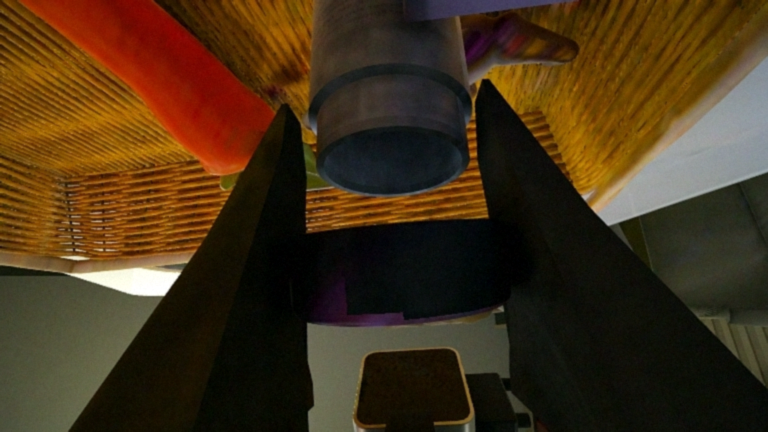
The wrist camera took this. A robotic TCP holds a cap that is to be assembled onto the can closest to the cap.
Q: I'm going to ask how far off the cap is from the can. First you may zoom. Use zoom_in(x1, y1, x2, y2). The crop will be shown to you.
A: zoom_in(210, 30, 580, 400)
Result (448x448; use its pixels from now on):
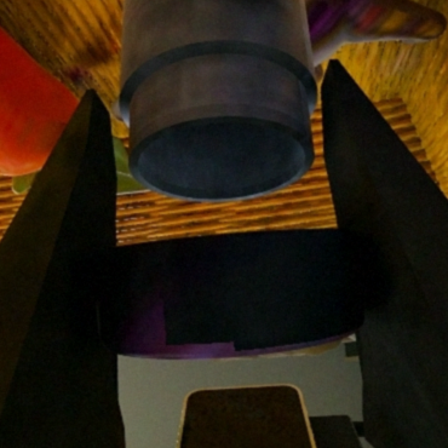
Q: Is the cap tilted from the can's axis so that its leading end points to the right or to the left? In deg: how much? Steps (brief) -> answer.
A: Leading end at (223, 243)
10 mm back along its center line: (227, 294)
If it were straight, that would be at (226, 294)
The difference has a component of 1.7 px to the right
At about 5.23 px/mm, that's 1.7 / 5.23 = 0.3 mm
Its tail end leans asin(0.3 / 10) = 2° that way, so its leading end points to the left
Answer: Left, 2°
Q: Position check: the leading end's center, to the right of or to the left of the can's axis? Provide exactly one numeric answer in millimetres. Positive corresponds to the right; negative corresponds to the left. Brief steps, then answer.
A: Leading end at (223, 243), can at (221, 167)
Gap along the axis ≈ 18.2 mm
Pushed straight on, it lands at (219, 160)
Its miss has a component of 1.6 px to the left
Scale that way ≈ 4.68 px/mm
Offset = 1.6 / 4.68 = 0.3 mm
Answer: -0.3
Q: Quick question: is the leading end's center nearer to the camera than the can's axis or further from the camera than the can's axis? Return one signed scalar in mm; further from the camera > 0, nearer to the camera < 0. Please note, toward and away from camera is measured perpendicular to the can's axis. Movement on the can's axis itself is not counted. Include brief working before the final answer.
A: Leading end at (223, 243), can at (221, 167)
Gap along the axis ≈ 18.2 mm
Pushed straight on, it lands at (219, 160)
Its miss has a component of 7.6 px nearer to the camera
Scale that way ≈ 2.13 px/mm
Offset = 7.6 / 2.13 = 3.6 mm
Answer: -3.6
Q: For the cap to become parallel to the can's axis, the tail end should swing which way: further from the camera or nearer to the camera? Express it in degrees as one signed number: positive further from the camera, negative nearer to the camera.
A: -13
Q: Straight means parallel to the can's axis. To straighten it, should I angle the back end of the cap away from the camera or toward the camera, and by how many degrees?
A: Toward the camera, 13 degrees
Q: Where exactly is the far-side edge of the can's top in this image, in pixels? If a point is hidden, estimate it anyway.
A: (222, 202)
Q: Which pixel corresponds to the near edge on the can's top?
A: (218, 115)
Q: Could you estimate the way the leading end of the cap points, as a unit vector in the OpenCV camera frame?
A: [-0.08, -0.99, 0.10]
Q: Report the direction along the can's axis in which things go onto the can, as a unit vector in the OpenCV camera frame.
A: [-0.04, -0.95, 0.32]
